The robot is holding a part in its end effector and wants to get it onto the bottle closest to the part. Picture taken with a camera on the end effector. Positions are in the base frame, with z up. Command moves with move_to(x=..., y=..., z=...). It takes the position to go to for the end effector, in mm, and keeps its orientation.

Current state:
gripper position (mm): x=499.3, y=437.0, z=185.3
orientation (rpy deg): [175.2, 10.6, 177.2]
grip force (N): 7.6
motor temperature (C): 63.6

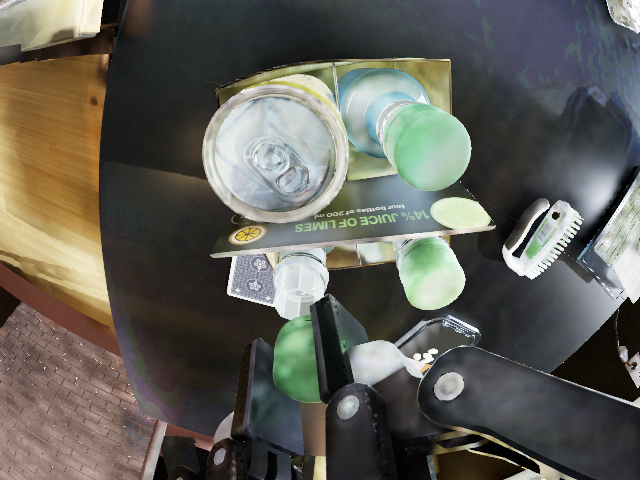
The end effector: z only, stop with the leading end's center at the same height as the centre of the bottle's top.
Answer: move_to(x=499.3, y=437.0, z=165.8)
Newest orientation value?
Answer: [175.2, 10.6, 177.2]
